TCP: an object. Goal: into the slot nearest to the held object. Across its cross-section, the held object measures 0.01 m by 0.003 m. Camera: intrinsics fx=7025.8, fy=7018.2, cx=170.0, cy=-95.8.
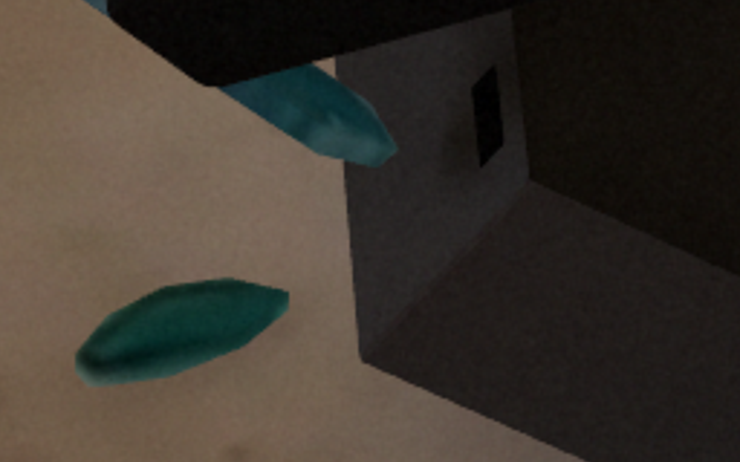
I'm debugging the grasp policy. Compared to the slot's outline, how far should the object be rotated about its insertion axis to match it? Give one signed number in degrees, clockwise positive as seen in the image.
4.8°

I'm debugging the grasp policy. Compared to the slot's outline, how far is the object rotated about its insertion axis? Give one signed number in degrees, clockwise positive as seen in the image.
-4.8°

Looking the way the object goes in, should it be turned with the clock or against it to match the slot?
With it

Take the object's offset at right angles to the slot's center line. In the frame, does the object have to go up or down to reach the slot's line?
It has to go up in the frame.

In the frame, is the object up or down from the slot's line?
It's down from the line in the frame.

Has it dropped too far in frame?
Yes

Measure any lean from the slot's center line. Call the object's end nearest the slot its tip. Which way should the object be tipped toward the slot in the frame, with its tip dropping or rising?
rising

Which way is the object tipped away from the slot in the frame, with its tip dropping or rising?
dropping

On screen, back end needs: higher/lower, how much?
Lower, 7.4°

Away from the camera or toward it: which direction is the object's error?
Away from the camera.

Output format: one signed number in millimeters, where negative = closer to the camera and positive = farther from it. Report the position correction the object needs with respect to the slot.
-3

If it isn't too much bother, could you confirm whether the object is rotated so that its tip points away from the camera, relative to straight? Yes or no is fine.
Yes
